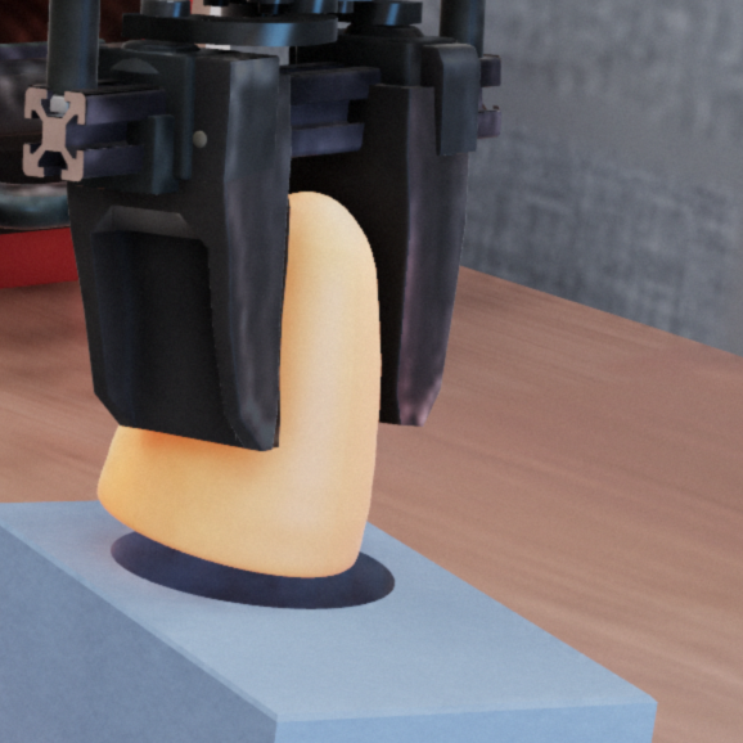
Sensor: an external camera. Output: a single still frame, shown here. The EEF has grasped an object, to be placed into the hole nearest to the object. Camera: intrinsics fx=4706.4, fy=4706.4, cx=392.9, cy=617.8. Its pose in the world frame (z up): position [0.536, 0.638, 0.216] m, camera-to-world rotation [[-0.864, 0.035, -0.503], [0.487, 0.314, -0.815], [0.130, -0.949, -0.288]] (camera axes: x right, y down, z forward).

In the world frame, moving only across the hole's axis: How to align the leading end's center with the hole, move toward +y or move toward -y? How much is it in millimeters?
+y, 2.1 mm
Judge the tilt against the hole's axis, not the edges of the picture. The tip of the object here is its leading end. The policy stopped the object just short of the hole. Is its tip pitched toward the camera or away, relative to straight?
Its tip is pitched away from the camera.
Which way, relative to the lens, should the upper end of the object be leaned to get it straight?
Away from the lens
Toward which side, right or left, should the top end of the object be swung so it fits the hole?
left
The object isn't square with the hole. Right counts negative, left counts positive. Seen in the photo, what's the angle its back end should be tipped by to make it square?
8°
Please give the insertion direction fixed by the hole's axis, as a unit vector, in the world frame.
[0.00, 0.00, -1.00]
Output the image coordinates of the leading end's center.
[225, 527]
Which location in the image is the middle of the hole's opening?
[253, 564]
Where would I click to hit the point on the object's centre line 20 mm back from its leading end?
[264, 389]
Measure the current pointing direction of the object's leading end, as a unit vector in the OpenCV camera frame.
[-0.27, 0.91, 0.31]
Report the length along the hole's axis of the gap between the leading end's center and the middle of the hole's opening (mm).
4.7 mm
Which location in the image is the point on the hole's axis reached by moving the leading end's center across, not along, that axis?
[257, 531]
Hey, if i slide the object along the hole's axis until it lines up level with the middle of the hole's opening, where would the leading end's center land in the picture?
[221, 560]
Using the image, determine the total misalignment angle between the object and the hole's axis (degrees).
8°
